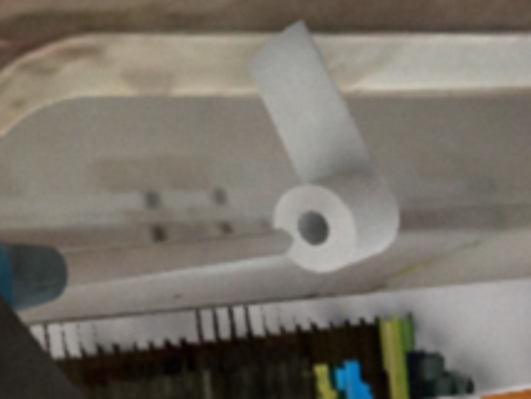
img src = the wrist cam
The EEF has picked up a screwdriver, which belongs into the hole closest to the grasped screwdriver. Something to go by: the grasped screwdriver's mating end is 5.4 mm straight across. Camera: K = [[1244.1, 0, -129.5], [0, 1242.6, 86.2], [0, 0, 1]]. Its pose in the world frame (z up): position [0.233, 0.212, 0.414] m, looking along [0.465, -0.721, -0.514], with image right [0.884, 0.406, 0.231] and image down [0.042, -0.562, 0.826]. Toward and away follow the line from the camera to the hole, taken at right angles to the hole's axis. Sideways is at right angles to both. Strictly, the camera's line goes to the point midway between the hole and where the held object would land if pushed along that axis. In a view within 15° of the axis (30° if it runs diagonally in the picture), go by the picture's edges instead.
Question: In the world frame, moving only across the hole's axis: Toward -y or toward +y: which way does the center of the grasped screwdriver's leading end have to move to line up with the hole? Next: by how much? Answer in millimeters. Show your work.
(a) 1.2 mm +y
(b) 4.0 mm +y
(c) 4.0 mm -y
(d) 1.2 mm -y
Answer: Move toward the bottom of the picture ≈ -0.7 mm, along [0.23, -0.22, 0.95]
Move away from the viewer ≈ -4.0 mm, along [-0.11, -0.97, -0.20]
y: -0.7 × -0.22 + -4.0 × -0.97 = 4.0 mm
Answer: b
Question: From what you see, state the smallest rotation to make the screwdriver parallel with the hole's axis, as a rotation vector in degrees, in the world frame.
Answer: [4, 1, 15]
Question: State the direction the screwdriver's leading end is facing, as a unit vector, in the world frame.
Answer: [0.92, -0.32, -0.21]
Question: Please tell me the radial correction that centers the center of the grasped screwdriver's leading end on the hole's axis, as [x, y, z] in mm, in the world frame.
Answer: [0.3, 4.0, 0.1]
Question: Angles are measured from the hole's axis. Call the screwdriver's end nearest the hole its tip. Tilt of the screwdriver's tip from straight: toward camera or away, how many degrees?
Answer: Away, 15°
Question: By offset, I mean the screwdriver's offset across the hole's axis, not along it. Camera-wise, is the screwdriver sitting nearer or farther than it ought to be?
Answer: farther
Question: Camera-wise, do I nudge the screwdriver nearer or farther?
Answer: nearer
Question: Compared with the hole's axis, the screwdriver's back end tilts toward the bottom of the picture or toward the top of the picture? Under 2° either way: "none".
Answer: up
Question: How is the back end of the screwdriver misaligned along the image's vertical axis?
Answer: Tilted up
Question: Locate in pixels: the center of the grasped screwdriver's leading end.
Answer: (290, 239)
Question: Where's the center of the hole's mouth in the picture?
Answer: (313, 228)
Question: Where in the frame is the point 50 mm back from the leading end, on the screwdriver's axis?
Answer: (181, 254)
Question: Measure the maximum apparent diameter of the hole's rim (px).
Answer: 36 px
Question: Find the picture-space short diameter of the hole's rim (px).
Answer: 29 px
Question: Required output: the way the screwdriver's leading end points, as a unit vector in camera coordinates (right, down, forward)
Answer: [0.64, 0.05, 0.77]
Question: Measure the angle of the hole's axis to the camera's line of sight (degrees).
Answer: 35°
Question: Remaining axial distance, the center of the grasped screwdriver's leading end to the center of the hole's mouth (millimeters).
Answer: 3.2 mm
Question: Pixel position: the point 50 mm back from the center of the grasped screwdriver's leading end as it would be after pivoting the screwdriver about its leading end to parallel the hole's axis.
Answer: (132, 296)
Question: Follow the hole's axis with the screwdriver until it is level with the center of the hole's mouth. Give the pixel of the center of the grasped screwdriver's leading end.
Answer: (299, 236)
